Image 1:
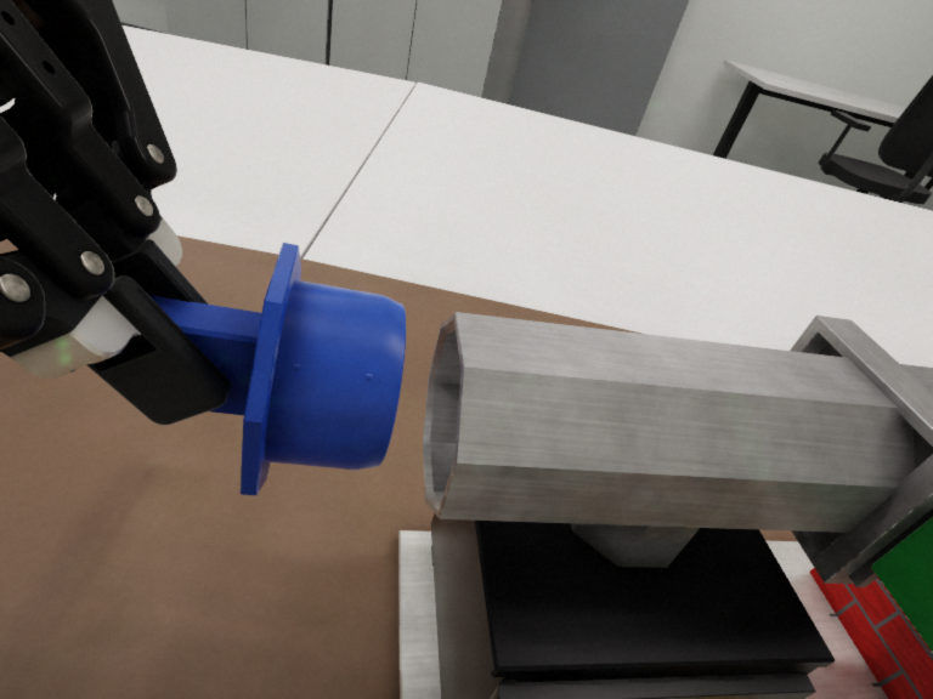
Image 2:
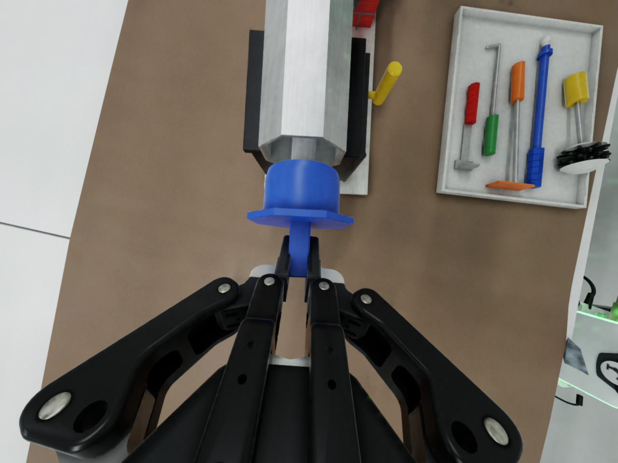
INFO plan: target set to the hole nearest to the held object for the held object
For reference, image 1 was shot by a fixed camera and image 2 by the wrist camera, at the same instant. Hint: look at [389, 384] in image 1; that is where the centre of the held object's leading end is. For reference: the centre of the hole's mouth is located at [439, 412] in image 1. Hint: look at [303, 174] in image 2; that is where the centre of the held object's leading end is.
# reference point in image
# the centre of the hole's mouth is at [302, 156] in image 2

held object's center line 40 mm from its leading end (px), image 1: [238, 363]
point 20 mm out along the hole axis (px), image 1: [372, 407]
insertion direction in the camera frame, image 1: [0.97, 0.10, 0.21]
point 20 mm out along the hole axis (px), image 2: [301, 184]
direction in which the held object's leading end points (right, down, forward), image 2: [0.05, -1.00, 0.08]
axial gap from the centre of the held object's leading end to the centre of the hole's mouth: 16.5 mm
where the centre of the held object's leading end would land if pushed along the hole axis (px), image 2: [304, 149]
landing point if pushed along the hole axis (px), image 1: [446, 389]
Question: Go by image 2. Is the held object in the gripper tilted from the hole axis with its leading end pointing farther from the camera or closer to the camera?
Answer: farther
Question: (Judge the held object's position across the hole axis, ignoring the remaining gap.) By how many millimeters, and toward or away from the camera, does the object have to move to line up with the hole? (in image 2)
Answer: 11.2 mm away from the camera.
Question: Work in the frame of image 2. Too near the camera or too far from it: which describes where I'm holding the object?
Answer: Too near the camera.
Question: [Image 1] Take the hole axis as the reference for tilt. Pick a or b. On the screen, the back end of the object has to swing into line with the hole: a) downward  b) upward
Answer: a
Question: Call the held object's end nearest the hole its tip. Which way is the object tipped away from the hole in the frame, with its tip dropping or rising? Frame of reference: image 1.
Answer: dropping
